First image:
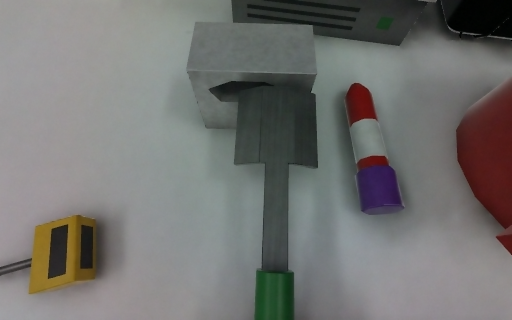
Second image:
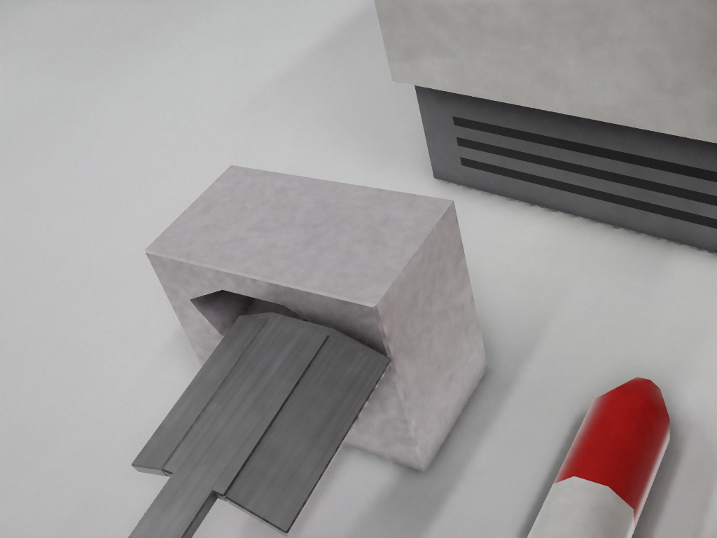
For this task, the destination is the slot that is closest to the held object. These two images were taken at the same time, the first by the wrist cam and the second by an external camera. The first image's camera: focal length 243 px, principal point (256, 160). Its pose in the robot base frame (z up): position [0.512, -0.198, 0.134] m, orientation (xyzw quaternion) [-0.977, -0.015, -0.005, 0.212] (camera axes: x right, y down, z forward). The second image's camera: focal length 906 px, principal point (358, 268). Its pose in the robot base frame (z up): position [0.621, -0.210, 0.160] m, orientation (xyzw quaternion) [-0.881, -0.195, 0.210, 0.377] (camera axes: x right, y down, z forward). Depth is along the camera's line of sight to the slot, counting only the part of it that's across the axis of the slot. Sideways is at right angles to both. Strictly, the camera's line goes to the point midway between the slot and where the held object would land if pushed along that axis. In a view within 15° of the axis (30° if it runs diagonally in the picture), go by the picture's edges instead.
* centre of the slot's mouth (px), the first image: (248, 92)
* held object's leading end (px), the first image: (277, 93)
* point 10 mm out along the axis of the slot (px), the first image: (247, 108)
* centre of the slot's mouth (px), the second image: (263, 324)
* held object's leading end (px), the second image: (314, 340)
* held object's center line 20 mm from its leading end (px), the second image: (260, 420)
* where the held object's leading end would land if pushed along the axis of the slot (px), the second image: (317, 336)
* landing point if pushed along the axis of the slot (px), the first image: (277, 91)
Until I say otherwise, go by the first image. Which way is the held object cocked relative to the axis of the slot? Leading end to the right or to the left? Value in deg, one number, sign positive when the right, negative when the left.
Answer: 1
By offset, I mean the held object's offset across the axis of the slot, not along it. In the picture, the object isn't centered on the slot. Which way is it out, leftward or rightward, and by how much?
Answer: Rightward, 14.3 mm
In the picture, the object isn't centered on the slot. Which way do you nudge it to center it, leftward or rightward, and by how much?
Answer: Leftward, 14.3 mm
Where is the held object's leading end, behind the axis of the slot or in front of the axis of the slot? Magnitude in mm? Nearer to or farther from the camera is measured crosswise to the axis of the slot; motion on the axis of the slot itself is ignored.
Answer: in front, 0.8 mm
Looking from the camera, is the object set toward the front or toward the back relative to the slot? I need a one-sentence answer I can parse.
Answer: It is set toward the front.
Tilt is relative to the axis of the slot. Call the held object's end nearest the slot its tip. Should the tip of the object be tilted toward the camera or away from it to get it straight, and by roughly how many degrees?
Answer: Away from the camera, 7°
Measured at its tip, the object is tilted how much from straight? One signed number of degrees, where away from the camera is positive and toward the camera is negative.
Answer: -7°
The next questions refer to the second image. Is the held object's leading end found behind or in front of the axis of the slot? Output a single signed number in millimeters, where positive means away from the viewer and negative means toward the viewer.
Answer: -10.2
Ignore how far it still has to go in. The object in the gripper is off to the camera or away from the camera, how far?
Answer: To the camera, 10.2 mm.
